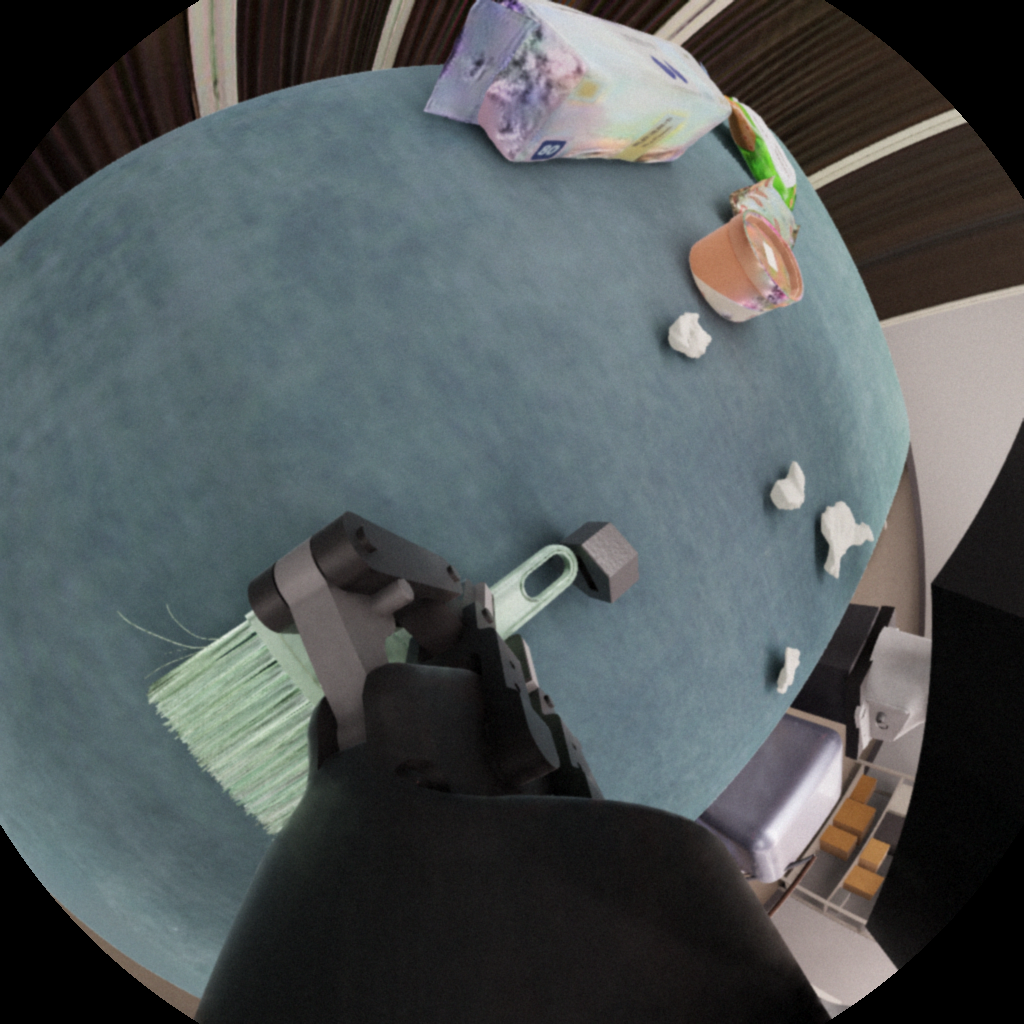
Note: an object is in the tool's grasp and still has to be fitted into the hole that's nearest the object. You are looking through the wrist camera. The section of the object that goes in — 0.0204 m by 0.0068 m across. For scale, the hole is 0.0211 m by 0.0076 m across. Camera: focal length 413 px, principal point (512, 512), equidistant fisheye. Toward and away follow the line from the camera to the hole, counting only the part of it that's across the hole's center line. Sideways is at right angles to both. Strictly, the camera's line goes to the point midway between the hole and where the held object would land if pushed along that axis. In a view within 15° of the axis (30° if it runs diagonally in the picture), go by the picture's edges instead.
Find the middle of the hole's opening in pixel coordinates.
(585, 573)

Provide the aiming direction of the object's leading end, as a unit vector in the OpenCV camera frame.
[0.76, -0.54, 0.36]

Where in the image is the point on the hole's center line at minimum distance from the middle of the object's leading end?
(582, 575)

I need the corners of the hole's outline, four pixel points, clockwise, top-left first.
(571, 554), (579, 555), (599, 592), (590, 589)

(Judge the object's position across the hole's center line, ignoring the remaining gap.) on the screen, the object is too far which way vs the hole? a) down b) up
b

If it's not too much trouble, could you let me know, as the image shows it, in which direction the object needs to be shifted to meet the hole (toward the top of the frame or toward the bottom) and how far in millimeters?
Toward the bottom of the frame, 11.0 mm

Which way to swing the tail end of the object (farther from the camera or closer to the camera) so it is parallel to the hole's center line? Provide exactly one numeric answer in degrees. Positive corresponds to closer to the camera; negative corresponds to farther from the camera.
-1.1

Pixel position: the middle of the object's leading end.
(571, 554)

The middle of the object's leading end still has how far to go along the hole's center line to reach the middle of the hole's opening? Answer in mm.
1.6 mm

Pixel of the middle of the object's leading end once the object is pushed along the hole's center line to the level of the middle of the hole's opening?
(574, 552)

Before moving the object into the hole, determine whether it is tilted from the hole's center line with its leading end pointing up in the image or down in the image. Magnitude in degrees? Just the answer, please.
1.4° up

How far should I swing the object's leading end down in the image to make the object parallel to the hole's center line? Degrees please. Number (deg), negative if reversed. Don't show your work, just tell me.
+1.4
